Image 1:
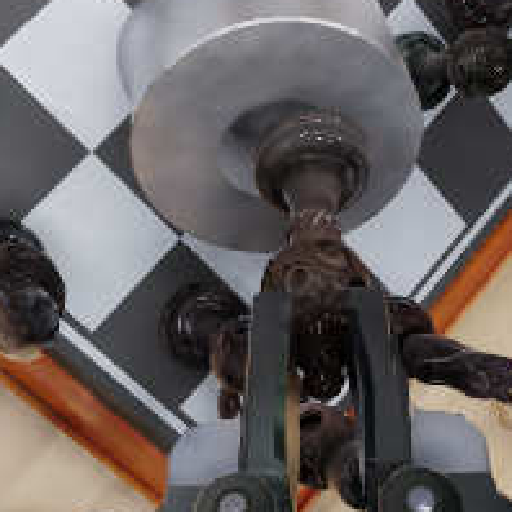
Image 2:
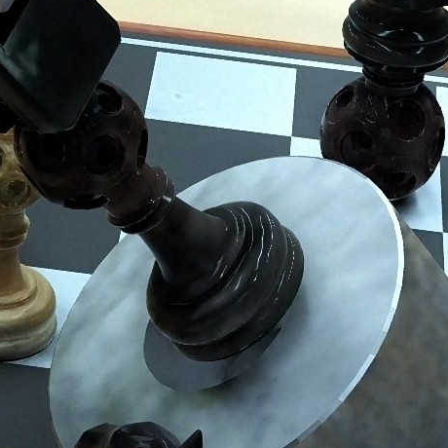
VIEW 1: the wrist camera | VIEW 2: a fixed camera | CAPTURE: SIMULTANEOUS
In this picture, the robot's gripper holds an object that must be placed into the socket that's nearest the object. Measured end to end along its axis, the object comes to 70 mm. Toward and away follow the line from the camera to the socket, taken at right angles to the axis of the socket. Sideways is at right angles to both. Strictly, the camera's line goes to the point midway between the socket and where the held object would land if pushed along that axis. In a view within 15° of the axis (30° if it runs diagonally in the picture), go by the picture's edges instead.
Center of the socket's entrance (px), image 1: (279, 150)
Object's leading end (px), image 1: (311, 153)
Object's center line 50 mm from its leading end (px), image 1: (320, 312)
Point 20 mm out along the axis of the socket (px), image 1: (288, 203)
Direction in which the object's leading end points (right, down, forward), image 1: [-0.01, -0.68, 0.73]
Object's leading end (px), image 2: (239, 295)
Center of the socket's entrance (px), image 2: (217, 317)
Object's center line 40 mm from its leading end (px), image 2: (98, 157)
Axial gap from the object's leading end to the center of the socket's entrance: 5.3 mm
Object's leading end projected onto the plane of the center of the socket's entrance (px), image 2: (254, 312)
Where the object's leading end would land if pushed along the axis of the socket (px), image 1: (308, 140)

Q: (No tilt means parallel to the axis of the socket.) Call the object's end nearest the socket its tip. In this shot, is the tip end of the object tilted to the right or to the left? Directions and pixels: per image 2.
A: It's tilted to the right.

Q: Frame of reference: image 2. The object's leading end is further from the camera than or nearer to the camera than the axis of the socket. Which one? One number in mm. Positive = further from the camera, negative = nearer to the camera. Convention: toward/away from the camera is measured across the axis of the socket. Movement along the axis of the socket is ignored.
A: -5.7

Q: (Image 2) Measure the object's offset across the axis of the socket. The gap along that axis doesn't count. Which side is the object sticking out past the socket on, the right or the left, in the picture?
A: right

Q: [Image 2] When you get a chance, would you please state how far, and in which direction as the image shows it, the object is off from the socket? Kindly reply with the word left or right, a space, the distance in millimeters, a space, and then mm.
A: right 5.4 mm

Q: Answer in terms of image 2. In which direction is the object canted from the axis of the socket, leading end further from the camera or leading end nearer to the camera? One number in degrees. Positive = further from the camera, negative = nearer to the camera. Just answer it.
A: -5

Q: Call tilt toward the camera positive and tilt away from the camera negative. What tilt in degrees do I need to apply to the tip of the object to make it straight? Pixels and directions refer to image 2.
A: -5°

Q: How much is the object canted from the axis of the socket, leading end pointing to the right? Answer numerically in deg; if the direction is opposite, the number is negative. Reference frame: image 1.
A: 6

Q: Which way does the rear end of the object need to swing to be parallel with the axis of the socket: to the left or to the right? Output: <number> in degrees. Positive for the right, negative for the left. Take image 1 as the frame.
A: 6
